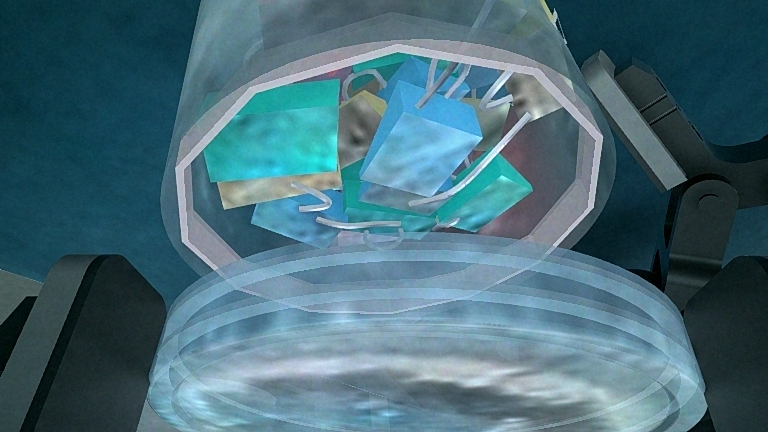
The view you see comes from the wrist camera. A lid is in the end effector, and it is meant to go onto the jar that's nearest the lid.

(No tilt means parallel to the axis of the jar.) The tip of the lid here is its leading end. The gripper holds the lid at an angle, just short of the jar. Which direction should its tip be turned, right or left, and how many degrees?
Left, 8 degrees

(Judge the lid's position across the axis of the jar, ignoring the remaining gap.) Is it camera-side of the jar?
No.

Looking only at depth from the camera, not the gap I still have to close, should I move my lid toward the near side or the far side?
Toward the near side.

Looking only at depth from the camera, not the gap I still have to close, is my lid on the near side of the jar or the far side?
It's on the far side.

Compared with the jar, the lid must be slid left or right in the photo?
Left
